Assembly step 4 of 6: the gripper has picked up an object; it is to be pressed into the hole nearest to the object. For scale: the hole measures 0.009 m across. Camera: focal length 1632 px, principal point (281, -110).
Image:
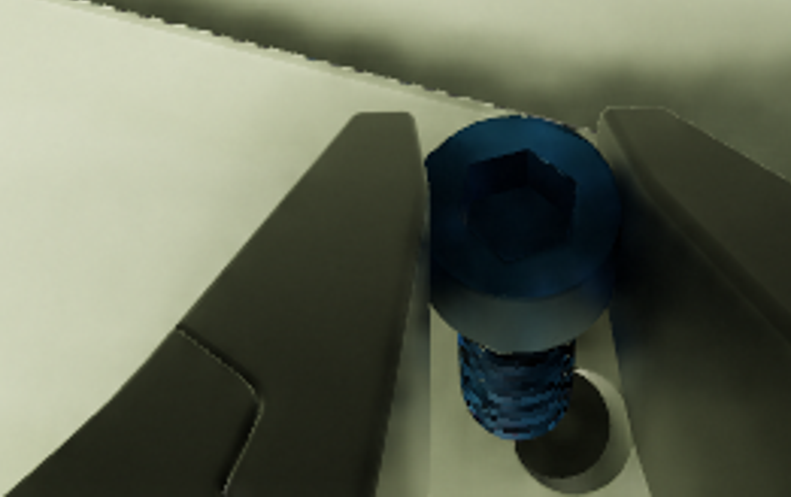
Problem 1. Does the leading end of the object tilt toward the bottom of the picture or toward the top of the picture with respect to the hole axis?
down
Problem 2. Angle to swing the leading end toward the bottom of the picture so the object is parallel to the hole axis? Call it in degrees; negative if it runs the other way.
-24
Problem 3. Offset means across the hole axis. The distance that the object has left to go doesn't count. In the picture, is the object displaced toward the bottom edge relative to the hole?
No
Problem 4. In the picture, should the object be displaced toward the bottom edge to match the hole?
Yes
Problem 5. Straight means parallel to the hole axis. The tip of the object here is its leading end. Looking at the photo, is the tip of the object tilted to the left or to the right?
To the right.
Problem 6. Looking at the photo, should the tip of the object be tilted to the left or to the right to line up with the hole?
To the left.
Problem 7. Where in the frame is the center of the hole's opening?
(572, 430)
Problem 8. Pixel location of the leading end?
(515, 385)
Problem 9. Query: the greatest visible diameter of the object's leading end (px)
114 px
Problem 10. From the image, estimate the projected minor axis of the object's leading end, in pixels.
105 px
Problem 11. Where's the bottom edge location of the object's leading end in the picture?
(518, 441)
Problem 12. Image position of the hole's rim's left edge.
(512, 430)
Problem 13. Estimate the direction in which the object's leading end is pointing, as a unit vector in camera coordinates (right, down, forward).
[0.11, 0.63, 0.77]
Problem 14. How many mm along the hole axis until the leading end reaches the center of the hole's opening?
Can't tell exactly from nearly end-on: probably 0 to 6 mm. A side view would settle it.
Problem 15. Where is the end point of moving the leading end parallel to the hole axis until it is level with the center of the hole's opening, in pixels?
(512, 384)
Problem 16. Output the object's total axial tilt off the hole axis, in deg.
24°
